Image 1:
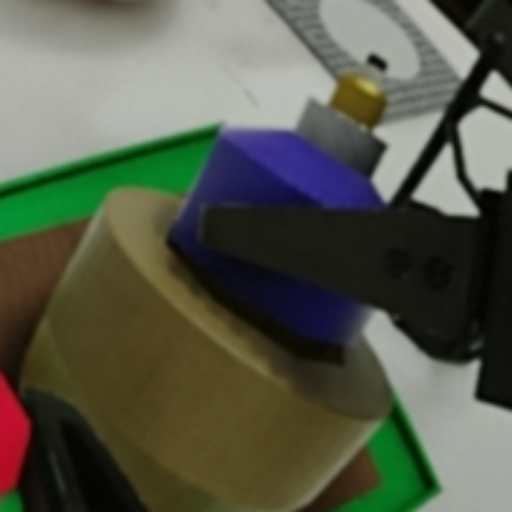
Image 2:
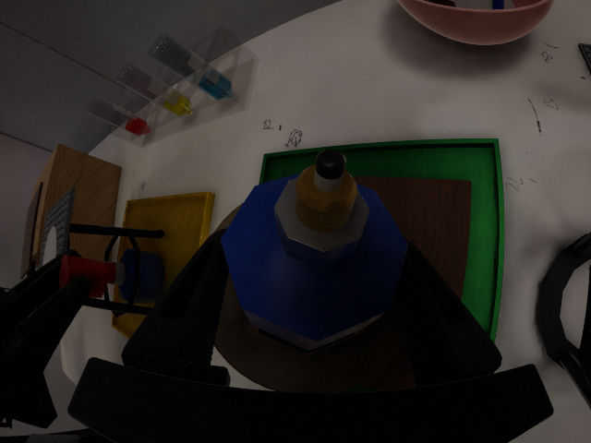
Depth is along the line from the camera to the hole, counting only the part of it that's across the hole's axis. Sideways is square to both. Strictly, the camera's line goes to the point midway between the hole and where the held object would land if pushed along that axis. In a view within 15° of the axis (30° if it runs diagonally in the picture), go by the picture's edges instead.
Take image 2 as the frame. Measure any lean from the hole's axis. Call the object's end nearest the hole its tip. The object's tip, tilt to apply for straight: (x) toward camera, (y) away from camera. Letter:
y

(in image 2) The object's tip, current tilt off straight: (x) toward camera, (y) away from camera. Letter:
x

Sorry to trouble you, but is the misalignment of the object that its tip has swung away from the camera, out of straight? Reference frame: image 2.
No
